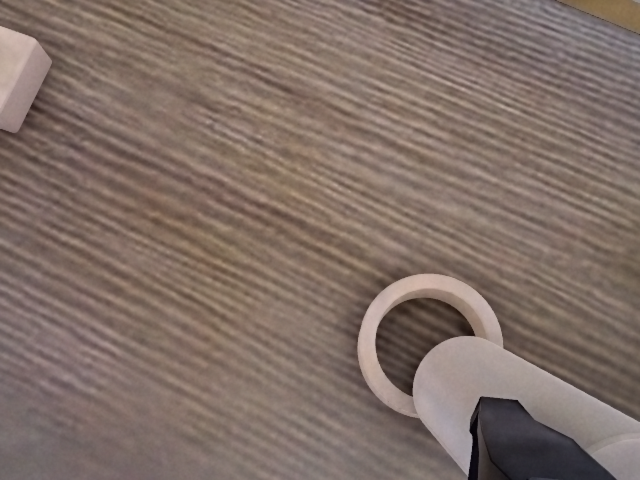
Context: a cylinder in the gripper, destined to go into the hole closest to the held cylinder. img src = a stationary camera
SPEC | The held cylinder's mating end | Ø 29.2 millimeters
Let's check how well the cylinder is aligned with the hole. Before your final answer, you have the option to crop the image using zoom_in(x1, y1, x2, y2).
zoom_in(340, 190, 630, 480)
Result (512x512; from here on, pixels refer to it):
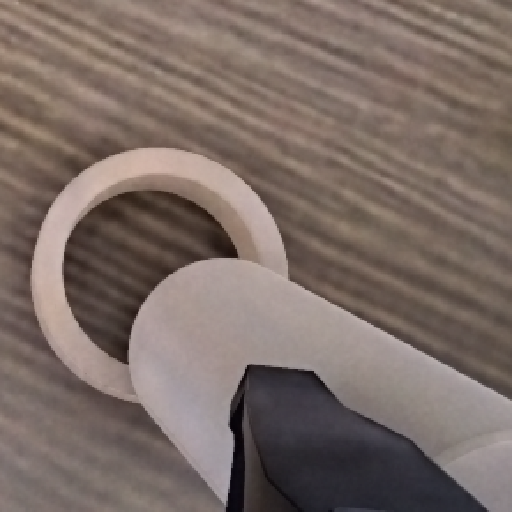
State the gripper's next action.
Swing the cylinder's rear end 7° left and 17° up in the image, pivoting on its leading end. Shift the cylinder 8 mm left and 13 mm up in the image. Then guide it straight in.
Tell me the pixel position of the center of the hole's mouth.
(161, 271)
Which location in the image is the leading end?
(221, 351)
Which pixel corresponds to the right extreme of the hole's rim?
(261, 270)
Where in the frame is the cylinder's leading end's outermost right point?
(313, 349)
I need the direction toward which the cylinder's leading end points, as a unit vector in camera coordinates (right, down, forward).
[-0.10, -0.04, 0.99]
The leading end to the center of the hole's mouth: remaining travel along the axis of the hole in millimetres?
Can't tell exactly when looking along the axis: probably 0 to 17 mm. A look from the side would settle it.
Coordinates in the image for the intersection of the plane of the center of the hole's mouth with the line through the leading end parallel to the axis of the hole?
(214, 354)
